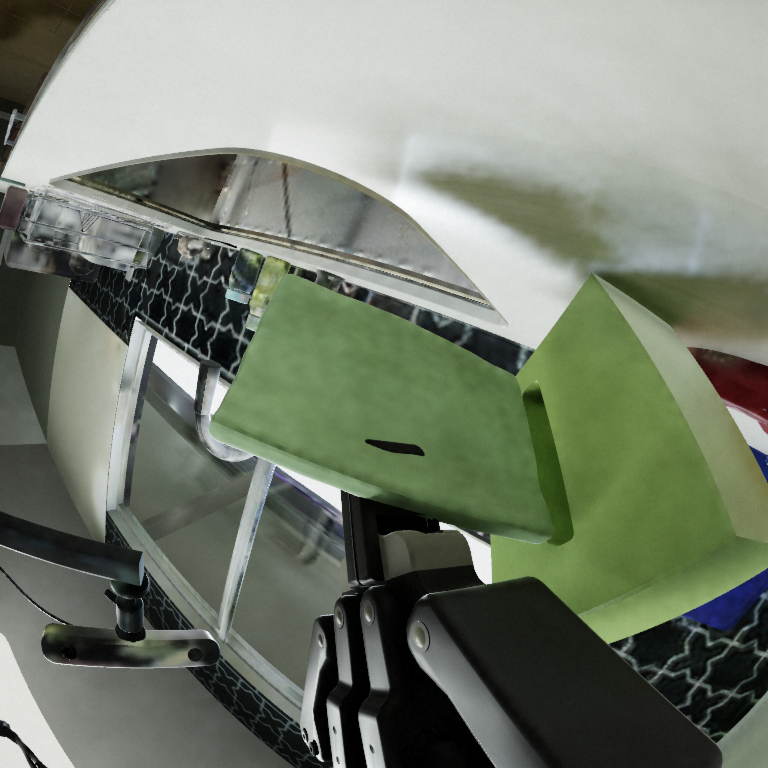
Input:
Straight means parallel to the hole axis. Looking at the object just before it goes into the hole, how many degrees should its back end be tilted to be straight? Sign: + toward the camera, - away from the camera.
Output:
-6°
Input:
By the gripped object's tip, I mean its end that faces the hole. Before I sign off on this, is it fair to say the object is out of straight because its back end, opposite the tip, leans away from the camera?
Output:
No
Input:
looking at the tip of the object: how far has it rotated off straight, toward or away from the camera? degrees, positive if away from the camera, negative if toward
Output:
+6°
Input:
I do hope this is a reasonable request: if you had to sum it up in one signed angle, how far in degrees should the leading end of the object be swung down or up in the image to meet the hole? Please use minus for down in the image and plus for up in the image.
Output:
+2°
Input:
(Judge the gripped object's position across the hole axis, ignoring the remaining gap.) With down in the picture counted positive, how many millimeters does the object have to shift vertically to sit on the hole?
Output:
-0.7 mm
